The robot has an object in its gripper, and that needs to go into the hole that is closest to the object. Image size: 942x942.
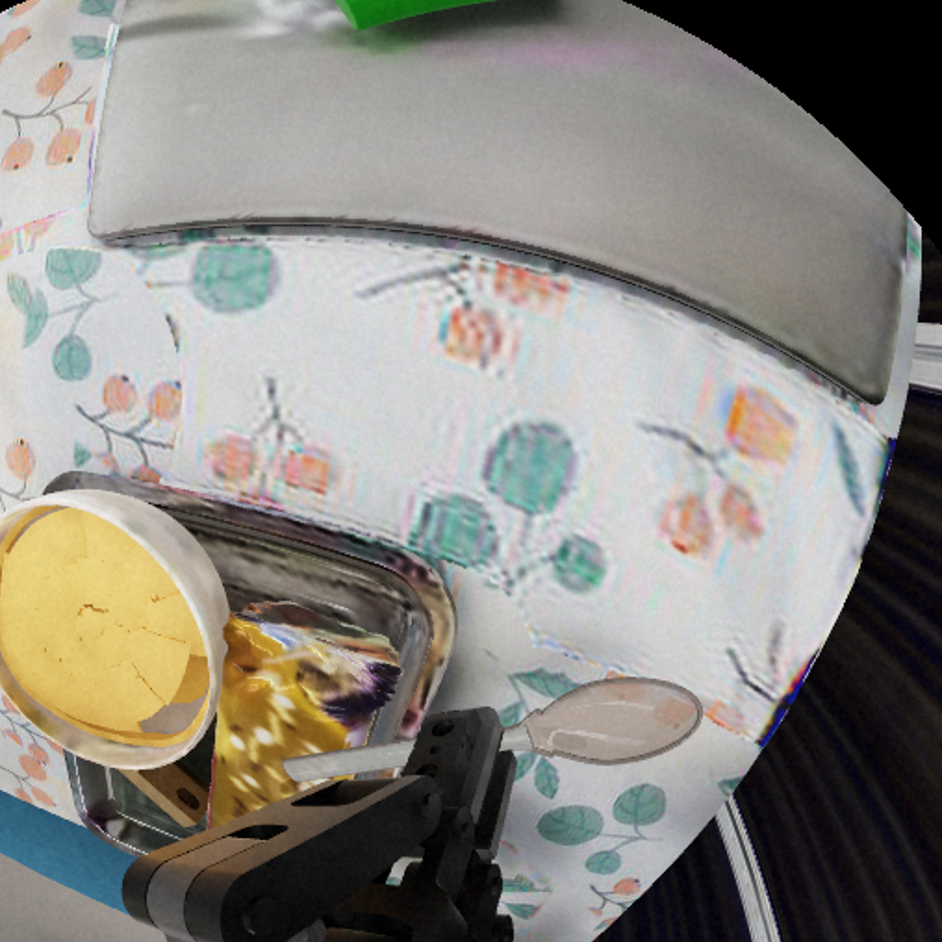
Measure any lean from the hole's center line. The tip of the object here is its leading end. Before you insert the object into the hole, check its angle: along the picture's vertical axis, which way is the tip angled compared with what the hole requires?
Up
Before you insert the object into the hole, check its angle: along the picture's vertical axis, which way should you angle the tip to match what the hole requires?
Down
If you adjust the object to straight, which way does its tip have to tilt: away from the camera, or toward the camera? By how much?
Away from the camera, 16 degrees
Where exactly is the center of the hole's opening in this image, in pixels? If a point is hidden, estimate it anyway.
(188, 798)
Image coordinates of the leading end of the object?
(288, 771)
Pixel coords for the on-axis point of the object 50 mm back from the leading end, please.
(411, 754)
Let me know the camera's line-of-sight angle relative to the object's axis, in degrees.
50 degrees
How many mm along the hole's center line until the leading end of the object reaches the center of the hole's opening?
Hard to tell at this size: probably 89 to 118 mm. A closer look would settle it.
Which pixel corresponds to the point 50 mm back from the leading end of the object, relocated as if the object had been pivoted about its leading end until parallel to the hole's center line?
(379, 740)
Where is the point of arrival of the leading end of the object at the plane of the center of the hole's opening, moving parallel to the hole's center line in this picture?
(190, 802)
